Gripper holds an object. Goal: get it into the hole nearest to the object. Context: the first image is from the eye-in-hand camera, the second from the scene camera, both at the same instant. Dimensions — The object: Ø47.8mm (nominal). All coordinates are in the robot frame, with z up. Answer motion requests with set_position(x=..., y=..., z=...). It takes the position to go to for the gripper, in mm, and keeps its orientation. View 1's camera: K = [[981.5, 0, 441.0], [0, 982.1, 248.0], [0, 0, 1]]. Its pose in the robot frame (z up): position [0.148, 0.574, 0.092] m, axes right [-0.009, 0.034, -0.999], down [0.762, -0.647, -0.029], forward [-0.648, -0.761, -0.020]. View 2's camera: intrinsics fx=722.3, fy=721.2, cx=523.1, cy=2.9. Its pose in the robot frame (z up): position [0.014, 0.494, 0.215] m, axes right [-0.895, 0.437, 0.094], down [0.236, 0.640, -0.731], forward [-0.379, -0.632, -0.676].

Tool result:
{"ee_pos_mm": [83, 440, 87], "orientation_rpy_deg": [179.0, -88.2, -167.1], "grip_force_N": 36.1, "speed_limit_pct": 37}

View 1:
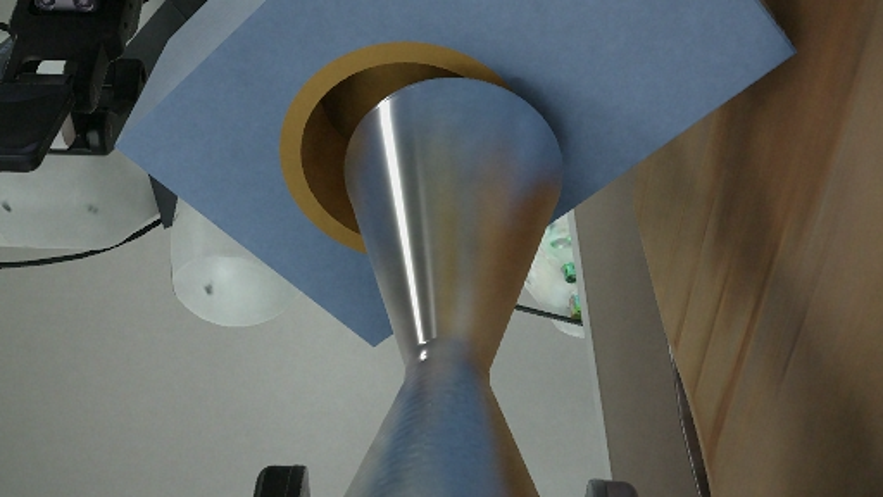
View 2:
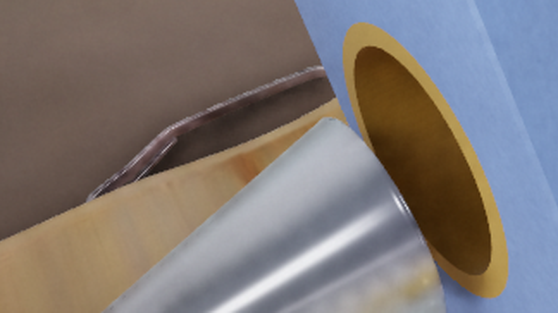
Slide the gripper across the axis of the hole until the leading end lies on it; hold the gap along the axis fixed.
set_position(x=84, y=437, z=97)
